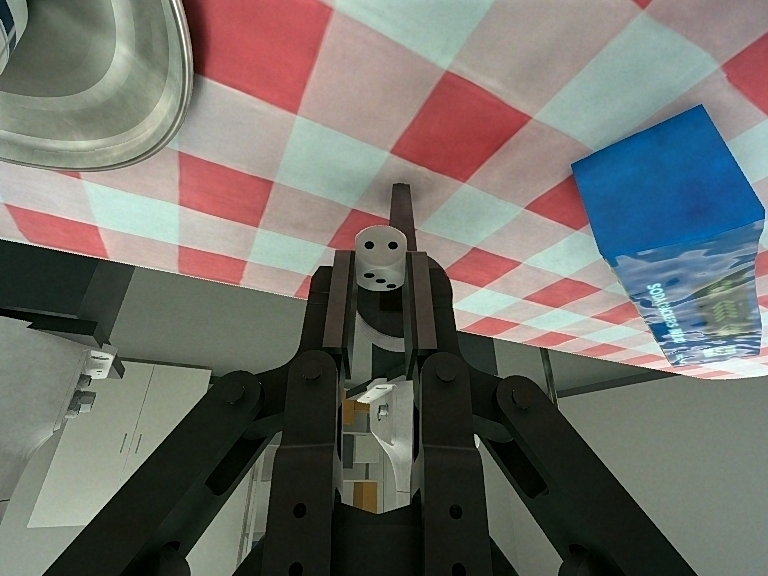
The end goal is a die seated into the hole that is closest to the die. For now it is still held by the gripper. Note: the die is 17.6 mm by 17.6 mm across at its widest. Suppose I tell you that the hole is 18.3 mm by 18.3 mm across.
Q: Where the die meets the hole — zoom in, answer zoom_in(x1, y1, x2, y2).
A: zoom_in(310, 210, 480, 380)
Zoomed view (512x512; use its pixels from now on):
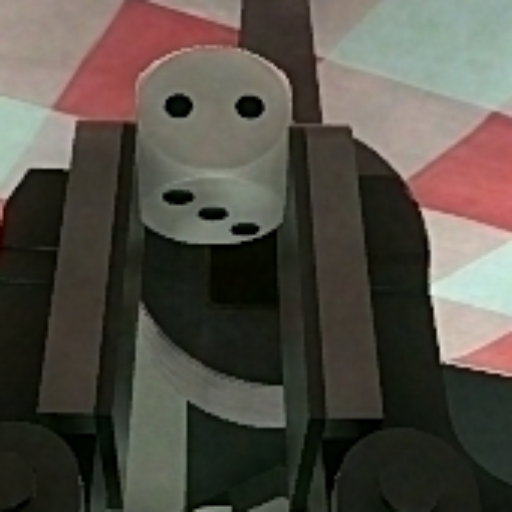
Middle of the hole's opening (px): (278,242)
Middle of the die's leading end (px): (210,184)
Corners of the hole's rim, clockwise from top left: (211,180), (344,184), (350,307), (208,304)
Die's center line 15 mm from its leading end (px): (213,119)
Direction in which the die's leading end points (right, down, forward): [-0.03, 0.45, 0.89]
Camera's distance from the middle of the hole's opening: 14.4 cm
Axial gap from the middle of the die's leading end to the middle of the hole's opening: 11 mm
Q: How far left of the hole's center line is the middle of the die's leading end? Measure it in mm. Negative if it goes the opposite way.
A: 10
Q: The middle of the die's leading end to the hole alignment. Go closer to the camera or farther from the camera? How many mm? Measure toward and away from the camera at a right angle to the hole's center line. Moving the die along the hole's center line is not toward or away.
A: Closer, 2 mm
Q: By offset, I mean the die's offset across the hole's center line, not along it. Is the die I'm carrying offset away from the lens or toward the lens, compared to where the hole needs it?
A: It's offset away from the lens.
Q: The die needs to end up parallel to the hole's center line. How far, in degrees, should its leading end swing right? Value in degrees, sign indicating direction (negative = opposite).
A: 0
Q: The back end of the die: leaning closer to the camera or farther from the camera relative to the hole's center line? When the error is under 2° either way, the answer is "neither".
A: neither
